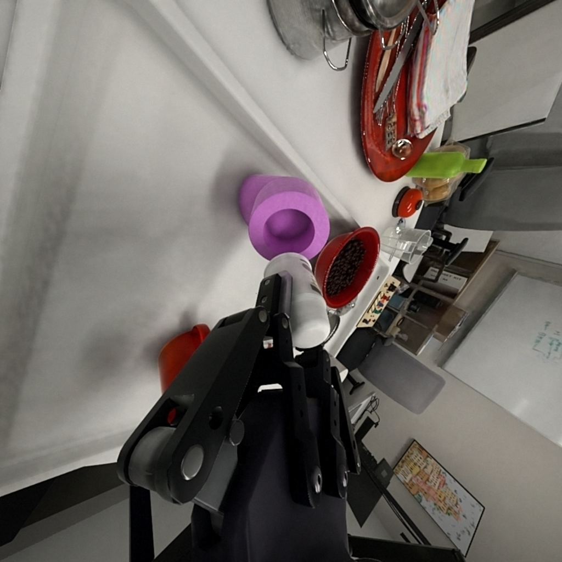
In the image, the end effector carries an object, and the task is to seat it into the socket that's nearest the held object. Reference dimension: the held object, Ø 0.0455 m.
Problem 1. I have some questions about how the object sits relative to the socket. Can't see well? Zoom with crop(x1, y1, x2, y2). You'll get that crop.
crop(170, 170, 390, 390)
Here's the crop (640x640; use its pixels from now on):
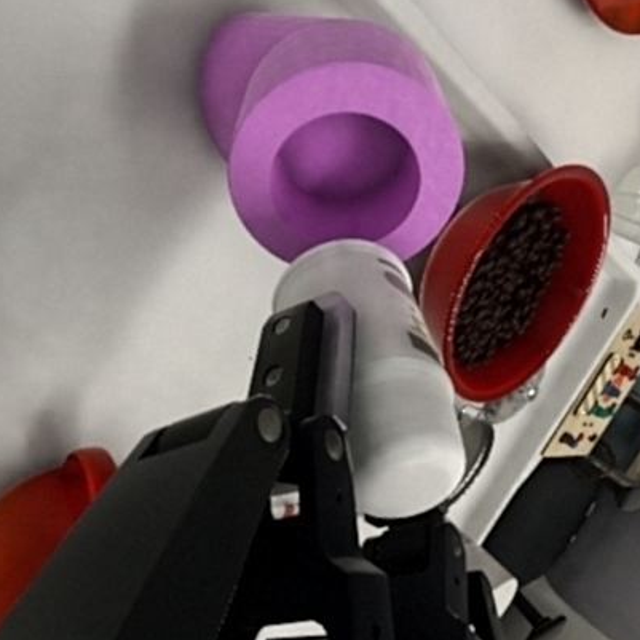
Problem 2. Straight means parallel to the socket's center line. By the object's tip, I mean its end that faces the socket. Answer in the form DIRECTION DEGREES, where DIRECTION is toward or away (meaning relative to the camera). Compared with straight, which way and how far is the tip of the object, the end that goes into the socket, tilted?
away 6.3
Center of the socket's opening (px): (344, 187)
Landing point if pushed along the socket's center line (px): (340, 263)
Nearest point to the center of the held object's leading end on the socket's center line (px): (346, 222)
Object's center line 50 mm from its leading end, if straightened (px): (345, 433)
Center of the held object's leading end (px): (341, 301)
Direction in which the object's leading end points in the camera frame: [-0.18, -0.60, 0.78]
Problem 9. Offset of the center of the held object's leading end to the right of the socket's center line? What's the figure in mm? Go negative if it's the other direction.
-2
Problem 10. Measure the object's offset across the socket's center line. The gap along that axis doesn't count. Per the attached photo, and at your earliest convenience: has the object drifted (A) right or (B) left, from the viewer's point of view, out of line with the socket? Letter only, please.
B
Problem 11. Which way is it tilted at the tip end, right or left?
left
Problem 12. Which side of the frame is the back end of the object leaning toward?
Right
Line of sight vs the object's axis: 37.4°
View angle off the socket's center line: 30.2°
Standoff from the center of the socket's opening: 19 mm
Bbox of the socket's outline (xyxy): [269, 112, 420, 248]
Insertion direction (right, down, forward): [0.01, -0.70, 0.71]
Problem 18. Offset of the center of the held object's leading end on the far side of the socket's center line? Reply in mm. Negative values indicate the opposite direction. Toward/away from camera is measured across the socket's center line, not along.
30
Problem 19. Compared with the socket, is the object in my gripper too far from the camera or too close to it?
It's too far from the camera.
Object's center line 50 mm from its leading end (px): (383, 416)
